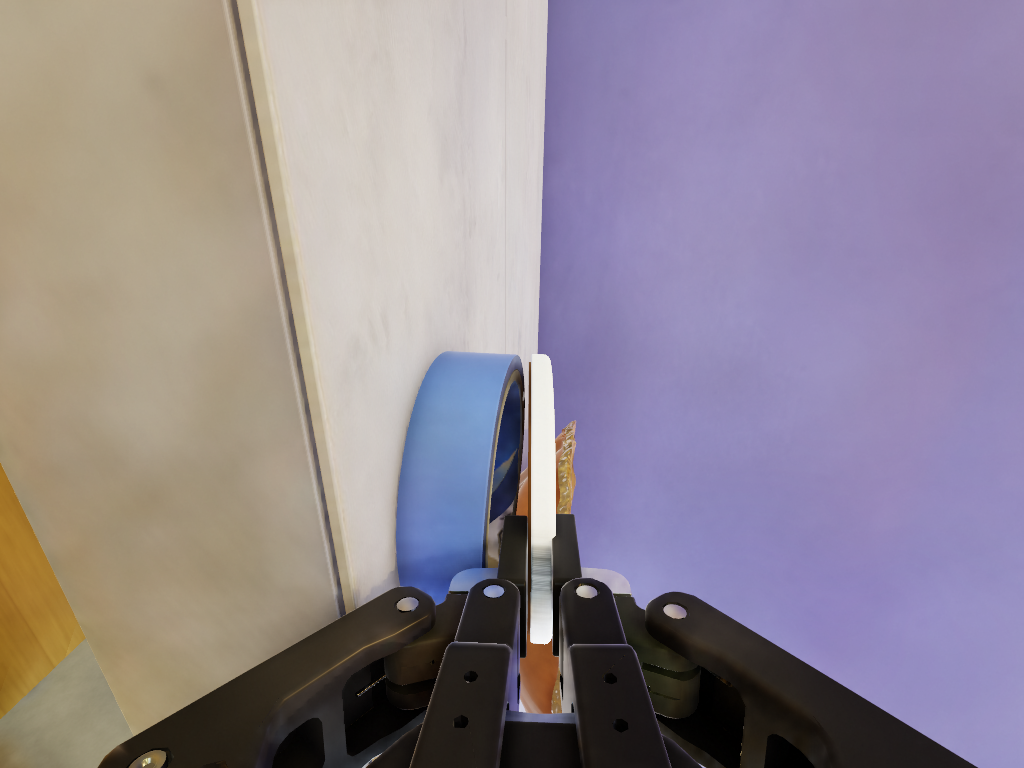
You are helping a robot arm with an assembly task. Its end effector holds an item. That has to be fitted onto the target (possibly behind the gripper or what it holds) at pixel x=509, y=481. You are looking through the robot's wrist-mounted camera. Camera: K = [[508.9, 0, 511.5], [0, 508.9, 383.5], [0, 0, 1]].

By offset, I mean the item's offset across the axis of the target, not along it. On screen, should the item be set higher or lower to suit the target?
higher

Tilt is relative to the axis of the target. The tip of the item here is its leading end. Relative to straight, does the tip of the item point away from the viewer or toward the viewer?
toward

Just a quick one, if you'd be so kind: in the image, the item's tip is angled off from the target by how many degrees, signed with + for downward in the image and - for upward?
+5°

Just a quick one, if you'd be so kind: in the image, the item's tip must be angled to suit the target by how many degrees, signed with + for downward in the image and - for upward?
-5°

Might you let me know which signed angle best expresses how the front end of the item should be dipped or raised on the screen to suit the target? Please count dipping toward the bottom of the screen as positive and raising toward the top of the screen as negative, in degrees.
-5°
